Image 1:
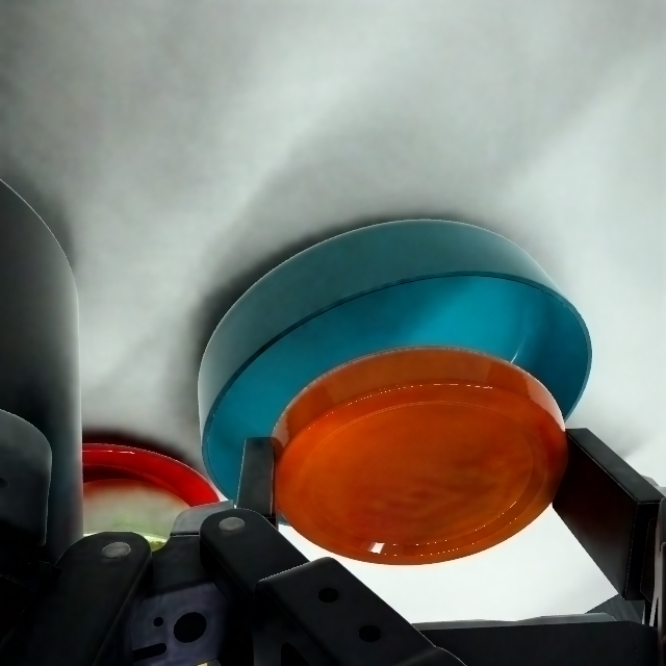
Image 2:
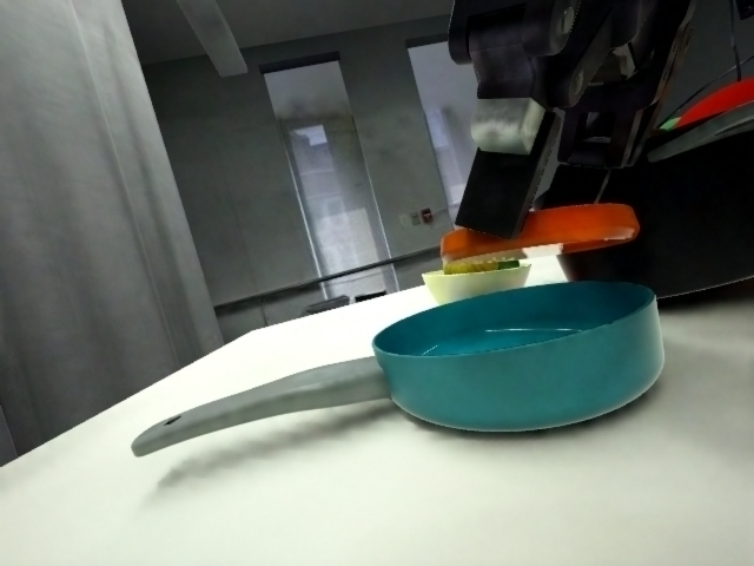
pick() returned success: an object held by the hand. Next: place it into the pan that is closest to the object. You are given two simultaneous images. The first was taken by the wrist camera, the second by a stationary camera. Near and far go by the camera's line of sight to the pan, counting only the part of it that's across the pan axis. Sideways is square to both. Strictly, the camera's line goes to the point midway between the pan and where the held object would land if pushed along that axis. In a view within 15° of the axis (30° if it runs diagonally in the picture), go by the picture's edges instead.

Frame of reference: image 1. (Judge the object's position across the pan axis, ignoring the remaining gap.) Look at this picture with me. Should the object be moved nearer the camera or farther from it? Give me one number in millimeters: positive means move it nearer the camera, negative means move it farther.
-20.3 mm
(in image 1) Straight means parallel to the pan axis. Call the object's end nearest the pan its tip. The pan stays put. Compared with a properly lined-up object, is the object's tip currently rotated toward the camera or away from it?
The tip is rotated 6° away from the camera.
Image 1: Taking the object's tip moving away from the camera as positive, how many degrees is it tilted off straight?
6°
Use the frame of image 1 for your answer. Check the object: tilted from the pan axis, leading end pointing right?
yes
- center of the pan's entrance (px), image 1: (402, 423)
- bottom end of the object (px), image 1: (412, 449)
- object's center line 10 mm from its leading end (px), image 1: (418, 482)
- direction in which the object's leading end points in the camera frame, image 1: [-0.07, -0.66, 0.75]
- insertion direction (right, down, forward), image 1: [-0.22, -0.69, 0.69]
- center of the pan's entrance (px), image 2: (492, 311)
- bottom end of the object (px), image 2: (529, 254)
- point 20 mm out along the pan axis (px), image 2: (481, 269)
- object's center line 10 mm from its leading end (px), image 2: (526, 231)
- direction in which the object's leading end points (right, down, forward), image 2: [0.10, 0.99, -0.03]
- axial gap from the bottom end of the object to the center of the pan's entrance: 22.0 mm
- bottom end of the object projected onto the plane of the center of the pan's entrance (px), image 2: (541, 304)
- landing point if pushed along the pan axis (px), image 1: (387, 382)
